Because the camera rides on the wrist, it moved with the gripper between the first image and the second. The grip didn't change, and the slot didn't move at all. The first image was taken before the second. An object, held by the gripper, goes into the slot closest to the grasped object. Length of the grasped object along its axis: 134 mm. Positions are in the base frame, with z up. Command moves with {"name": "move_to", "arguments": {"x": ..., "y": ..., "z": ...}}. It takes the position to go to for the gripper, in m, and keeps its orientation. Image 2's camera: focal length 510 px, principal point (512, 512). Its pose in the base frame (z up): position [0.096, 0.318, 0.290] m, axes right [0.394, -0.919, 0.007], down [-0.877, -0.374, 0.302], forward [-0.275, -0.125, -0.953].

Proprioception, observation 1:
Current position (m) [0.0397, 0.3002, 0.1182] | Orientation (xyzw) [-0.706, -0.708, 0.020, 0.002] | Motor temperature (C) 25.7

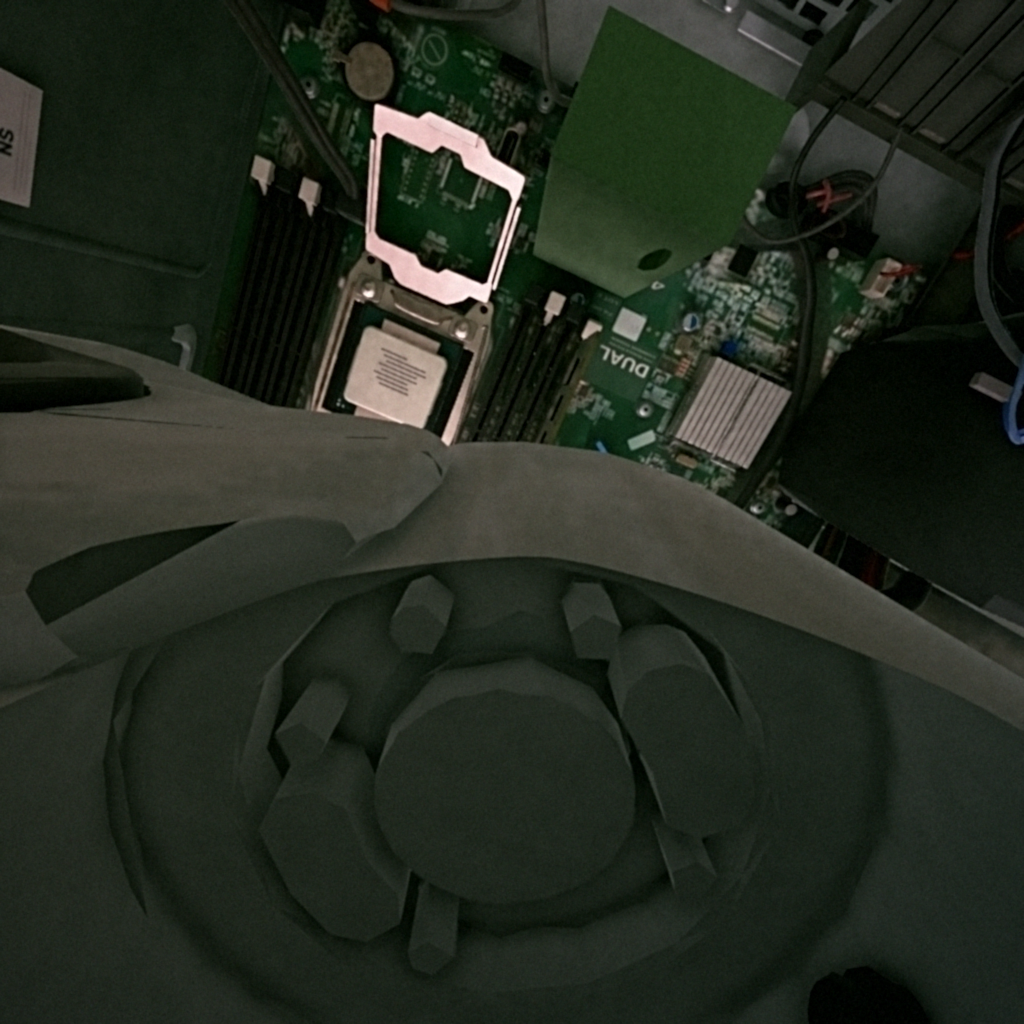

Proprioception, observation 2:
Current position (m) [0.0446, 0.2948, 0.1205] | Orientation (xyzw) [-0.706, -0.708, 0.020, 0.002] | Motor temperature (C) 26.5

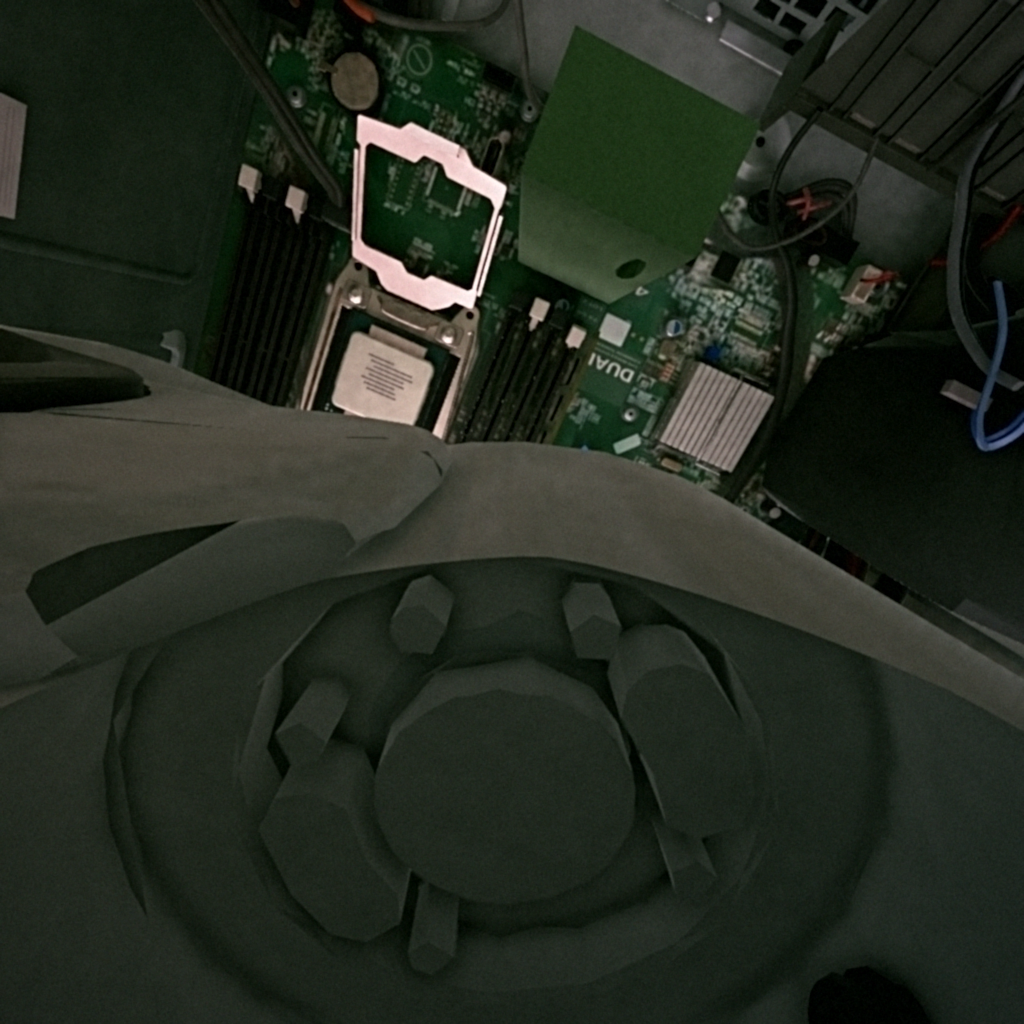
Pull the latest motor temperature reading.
26.5 C
